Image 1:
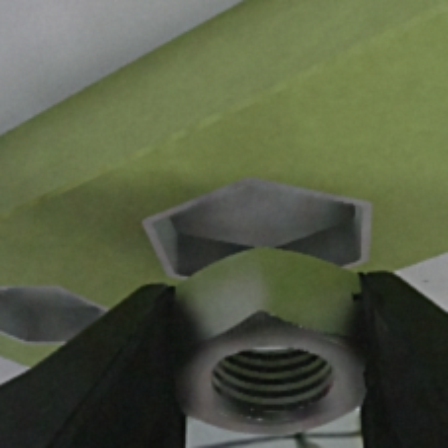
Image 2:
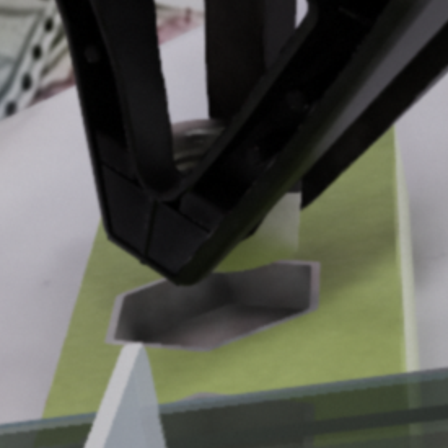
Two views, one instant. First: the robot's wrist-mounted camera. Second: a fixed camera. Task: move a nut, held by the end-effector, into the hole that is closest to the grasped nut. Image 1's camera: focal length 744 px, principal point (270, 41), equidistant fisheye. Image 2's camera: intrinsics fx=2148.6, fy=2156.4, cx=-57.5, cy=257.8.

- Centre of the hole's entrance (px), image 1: (262, 243)
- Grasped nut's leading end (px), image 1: (268, 311)
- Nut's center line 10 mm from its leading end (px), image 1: (271, 375)
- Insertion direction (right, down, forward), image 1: [-0.06, -0.73, 0.68]
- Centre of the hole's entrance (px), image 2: (213, 302)
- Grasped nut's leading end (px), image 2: (212, 231)
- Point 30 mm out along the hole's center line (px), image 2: (170, 106)
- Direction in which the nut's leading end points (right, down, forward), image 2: [0.02, 0.86, 0.51]
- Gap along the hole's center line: 11.4 mm
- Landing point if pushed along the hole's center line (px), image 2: (229, 304)
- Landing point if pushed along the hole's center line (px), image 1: (264, 233)
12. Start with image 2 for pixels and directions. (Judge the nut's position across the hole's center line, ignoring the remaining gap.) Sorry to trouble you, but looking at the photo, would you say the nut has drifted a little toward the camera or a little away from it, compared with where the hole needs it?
toward
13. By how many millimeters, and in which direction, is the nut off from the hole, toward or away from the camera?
2.3 mm toward the camera
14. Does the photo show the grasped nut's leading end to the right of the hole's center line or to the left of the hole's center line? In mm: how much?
2.1 mm right
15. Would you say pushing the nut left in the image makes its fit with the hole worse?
No
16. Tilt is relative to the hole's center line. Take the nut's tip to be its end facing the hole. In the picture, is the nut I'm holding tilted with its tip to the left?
Yes
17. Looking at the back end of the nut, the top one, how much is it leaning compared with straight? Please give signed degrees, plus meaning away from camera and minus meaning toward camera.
-11°
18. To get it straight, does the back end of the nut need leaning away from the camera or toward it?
Away from the camera
